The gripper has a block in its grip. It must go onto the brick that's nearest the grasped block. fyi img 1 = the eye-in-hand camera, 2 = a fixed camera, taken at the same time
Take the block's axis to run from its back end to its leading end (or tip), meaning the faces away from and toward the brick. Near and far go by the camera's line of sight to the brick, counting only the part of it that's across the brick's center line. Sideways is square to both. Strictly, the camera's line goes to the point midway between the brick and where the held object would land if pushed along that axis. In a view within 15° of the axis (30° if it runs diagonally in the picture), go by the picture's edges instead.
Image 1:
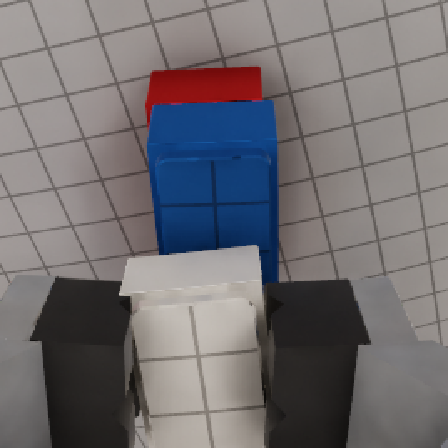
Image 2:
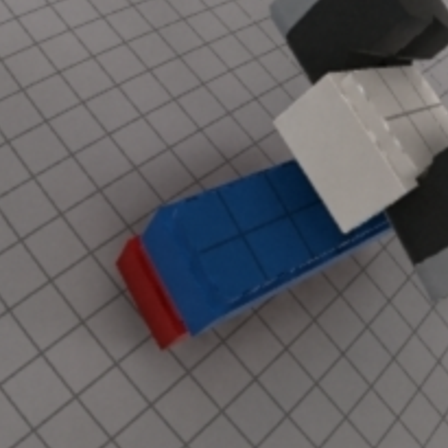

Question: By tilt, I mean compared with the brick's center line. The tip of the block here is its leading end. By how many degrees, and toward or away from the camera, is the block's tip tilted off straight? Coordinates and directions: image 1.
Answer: 16 degrees, away from the camera.

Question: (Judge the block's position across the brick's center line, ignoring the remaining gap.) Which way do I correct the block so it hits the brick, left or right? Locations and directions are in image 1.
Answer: right

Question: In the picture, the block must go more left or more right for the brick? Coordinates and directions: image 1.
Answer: More right

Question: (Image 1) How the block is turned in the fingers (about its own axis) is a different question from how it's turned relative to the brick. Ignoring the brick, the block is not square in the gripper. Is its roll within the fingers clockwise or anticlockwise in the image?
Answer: Anticlockwise

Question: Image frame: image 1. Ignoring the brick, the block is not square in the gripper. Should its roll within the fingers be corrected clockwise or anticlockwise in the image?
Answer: Clockwise

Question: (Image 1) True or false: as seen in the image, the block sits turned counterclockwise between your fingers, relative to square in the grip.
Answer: True

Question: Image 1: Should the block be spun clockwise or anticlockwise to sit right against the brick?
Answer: clockwise

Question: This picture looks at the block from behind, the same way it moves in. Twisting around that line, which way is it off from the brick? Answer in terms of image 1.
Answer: Counterclockwise.

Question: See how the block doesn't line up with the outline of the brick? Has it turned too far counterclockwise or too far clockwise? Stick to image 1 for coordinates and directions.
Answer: counterclockwise
